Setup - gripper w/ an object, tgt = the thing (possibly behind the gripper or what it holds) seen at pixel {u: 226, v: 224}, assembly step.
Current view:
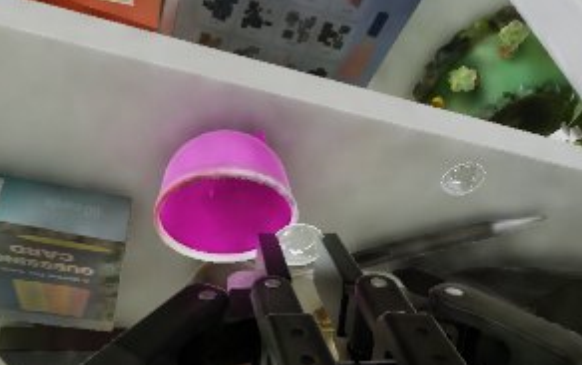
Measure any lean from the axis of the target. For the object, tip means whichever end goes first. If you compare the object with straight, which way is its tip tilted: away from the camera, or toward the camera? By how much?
Away from the camera, 6.9 degrees
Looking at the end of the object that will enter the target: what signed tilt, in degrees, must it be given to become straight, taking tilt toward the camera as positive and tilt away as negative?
6.9°
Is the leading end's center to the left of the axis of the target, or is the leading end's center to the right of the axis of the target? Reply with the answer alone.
right
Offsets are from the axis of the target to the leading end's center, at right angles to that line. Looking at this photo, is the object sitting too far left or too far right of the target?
It's sitting too far right.
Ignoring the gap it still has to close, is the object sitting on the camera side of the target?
Yes
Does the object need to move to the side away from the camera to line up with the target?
Yes
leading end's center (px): (296, 238)
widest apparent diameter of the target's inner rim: 135 px
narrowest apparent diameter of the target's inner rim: 82 px
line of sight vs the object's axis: 48.4 degrees
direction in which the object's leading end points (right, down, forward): [-0.03, -0.73, 0.68]
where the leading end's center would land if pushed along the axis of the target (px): (292, 207)
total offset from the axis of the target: 27.8 mm
